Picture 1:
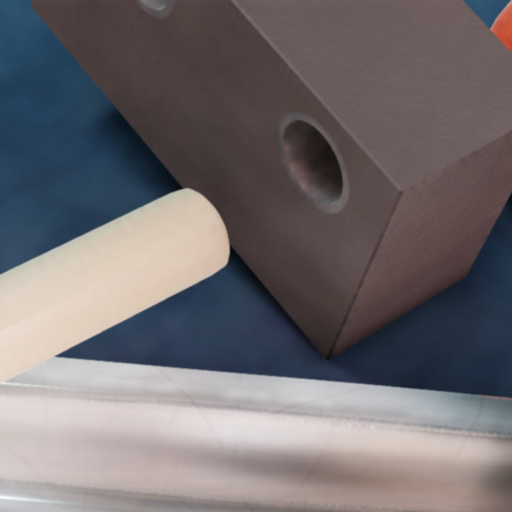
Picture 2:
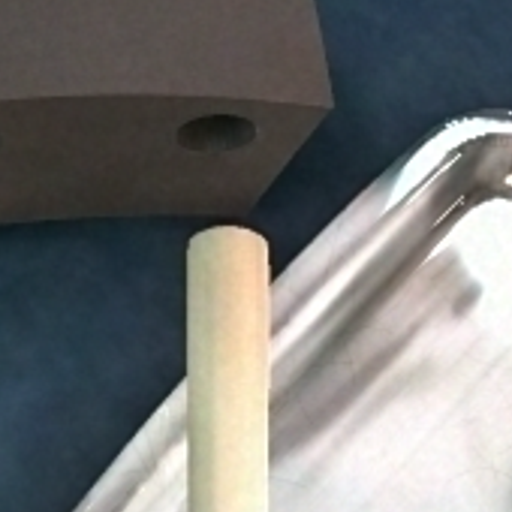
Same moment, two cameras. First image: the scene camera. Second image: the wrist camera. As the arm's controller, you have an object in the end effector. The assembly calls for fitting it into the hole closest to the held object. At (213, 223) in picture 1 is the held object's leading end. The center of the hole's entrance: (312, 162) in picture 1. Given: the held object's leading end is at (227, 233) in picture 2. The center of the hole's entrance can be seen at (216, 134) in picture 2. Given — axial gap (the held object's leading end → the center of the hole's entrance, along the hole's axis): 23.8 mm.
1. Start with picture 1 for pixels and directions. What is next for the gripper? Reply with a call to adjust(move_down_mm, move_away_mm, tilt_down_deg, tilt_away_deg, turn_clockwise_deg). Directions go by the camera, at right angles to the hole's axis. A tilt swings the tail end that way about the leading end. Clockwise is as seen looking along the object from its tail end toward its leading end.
adjust(-1.4, -1.3, 1, -6, 0)
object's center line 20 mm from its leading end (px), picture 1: (117, 270)
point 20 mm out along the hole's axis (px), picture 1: (229, 206)
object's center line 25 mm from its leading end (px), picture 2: (227, 348)
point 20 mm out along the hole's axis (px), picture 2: (224, 214)
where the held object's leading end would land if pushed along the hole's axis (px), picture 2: (217, 138)
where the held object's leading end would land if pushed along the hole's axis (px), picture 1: (313, 170)
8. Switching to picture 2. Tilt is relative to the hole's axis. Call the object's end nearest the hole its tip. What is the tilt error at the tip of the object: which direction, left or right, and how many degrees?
Right, 5°
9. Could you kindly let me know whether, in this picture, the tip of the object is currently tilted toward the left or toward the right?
The tip is tilted toward the right.
